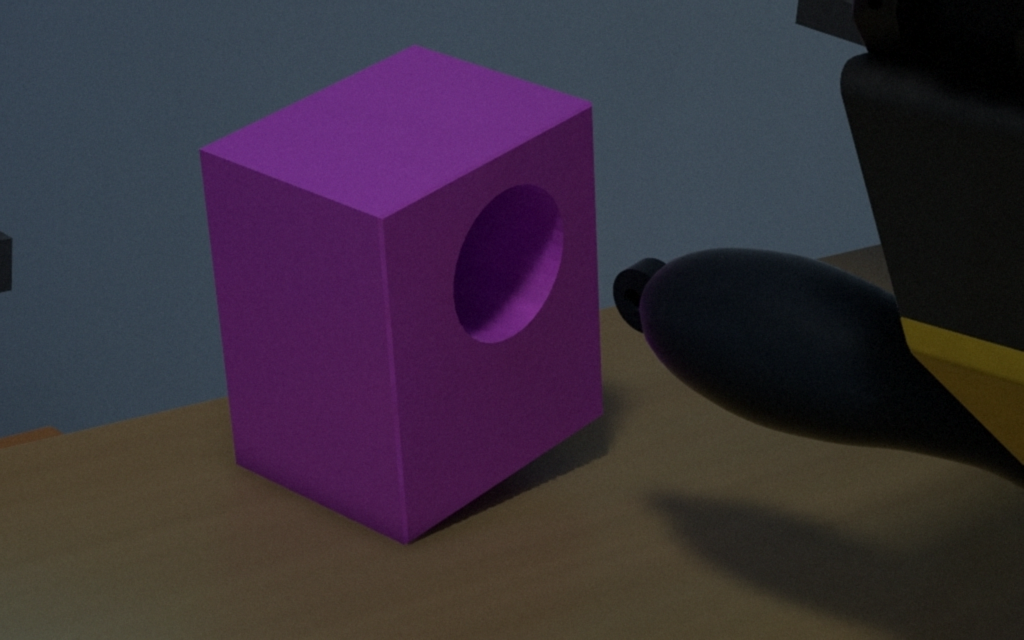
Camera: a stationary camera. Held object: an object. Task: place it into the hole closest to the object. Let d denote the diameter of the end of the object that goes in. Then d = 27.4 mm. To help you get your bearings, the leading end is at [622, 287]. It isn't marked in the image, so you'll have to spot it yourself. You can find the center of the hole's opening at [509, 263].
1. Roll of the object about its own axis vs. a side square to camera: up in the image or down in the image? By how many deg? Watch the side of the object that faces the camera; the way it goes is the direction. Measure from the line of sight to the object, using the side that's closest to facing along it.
down, 34.9°
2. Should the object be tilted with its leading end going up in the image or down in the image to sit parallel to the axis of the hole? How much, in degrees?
up, 1.6°
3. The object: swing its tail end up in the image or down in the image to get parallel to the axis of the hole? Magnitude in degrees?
down, 1.6°
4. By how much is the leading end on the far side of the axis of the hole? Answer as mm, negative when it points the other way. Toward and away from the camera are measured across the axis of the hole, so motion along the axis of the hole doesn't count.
-3.1
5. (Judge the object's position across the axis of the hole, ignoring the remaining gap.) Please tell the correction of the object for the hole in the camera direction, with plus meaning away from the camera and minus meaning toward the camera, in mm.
+3.1 mm
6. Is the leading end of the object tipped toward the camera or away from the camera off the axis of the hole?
away
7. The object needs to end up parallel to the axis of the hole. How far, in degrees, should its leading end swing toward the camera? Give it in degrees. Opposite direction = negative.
2.0
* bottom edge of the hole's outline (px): [480, 341]
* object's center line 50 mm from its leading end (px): [863, 368]
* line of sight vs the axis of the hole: 53.2°
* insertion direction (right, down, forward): [-0.75, -0.30, 0.59]
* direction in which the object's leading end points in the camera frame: [-0.74, -0.26, 0.62]
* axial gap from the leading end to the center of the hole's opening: 26.4 mm
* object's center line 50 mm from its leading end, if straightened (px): [866, 378]
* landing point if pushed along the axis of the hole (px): [506, 243]
